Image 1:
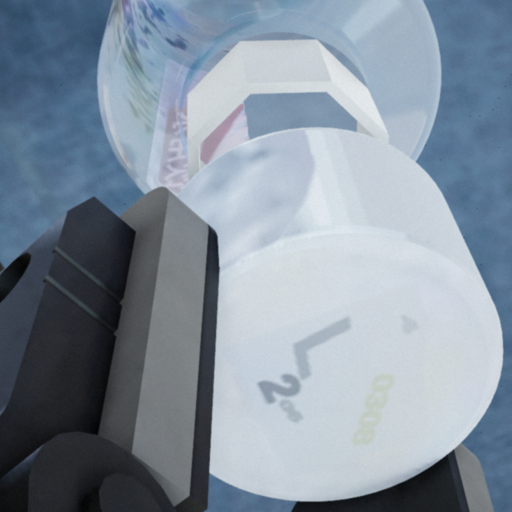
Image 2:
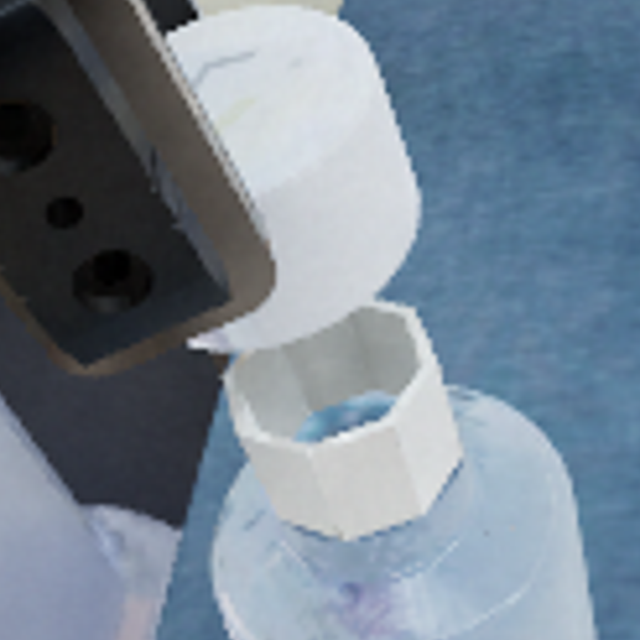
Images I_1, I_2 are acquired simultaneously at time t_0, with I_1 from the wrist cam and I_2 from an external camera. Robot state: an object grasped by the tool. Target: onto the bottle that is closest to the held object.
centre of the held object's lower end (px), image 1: (303, 254)
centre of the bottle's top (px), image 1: (289, 178)
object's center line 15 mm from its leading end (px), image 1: (323, 341)
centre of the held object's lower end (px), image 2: (276, 240)
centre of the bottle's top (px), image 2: (326, 369)
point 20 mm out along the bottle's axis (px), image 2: (277, 249)
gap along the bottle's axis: 21 mm
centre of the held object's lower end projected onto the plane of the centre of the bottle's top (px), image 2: (328, 367)
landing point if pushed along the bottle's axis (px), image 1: (289, 176)
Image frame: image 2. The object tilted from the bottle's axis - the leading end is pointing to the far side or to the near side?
far side
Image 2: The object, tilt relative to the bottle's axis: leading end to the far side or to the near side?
far side
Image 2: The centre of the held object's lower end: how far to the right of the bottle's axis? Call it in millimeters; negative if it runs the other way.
0
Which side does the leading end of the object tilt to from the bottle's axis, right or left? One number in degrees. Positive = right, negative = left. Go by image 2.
2
